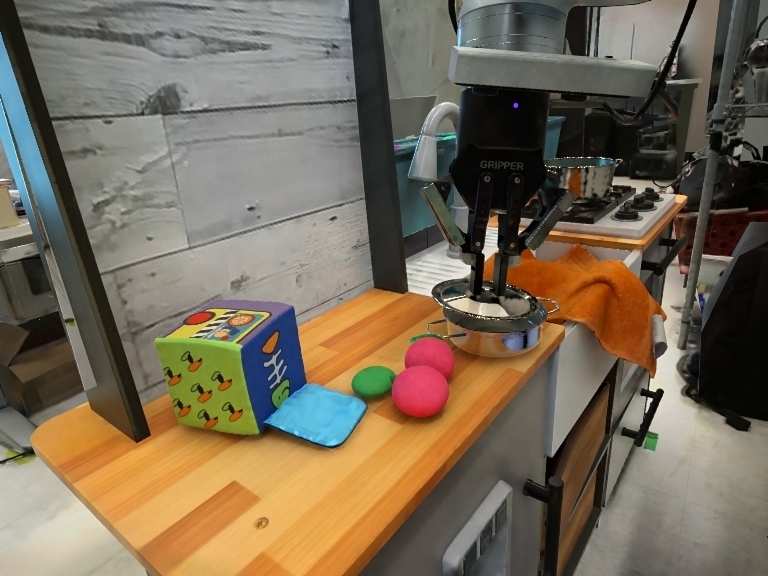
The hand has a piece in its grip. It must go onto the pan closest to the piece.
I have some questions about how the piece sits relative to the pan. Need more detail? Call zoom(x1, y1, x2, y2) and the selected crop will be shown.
zoom(340, 210, 600, 470)
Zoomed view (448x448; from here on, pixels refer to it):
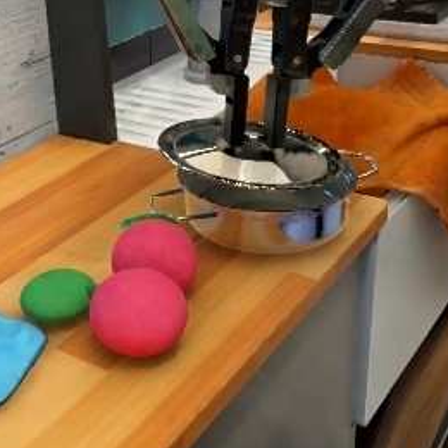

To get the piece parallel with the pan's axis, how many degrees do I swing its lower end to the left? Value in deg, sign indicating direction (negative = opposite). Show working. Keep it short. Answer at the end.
Lower end at [248, 154]
10 mm back along its center line: [251, 136]
If it were straight, that would be at [248, 136]
The difference has a component of 2.4 px to the right
At about 1.91 px/mm, that's 2.4 / 1.91 = 1.3 mm
Its rear end leans asin(1.3 / 10) = 7° that way, so its lower end points to the left
=> -7

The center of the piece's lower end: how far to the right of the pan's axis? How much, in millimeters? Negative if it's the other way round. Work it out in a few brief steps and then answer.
Lower end at [248, 154], pan at [265, 171]
Gap along the axis ≈ 17.9 mm
Pushed straight on, it lands at [248, 184]
Its miss has a component of 17.2 px to the left
Scale that way ≈ 1.84 px/mm
Offset = 17.2 / 1.84 = 9.3 mm
=> -9.3
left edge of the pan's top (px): [176, 170]
